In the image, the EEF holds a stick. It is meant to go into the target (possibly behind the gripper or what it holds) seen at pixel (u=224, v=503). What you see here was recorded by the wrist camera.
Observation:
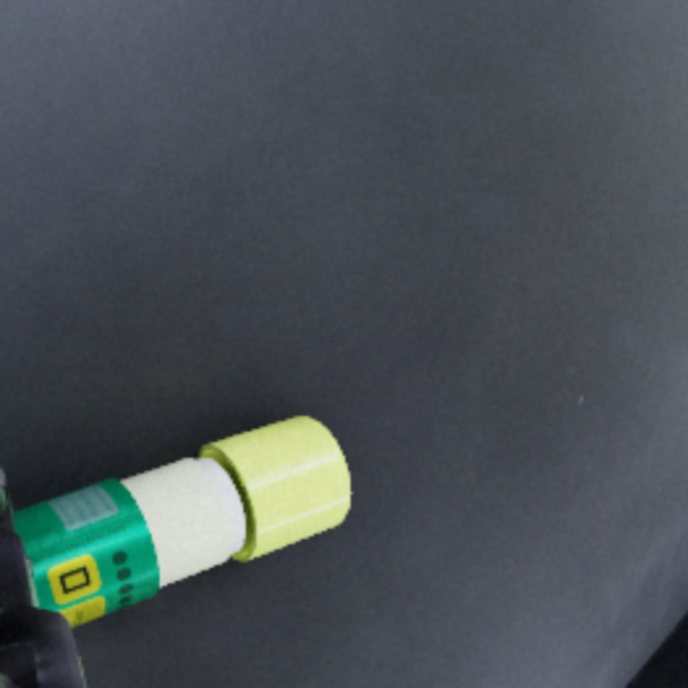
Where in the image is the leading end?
[220, 504]
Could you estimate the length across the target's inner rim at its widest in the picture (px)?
111 px
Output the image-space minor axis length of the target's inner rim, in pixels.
45 px
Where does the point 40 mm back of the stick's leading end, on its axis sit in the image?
[73, 558]
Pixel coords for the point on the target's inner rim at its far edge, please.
[204, 510]
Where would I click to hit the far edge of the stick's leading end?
[202, 511]
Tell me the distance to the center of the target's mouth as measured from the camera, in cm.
20.4 cm
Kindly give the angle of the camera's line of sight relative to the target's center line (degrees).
66°
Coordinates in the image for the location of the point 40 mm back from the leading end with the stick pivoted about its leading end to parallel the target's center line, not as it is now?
[72, 556]
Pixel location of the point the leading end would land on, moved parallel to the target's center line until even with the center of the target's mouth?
[226, 502]
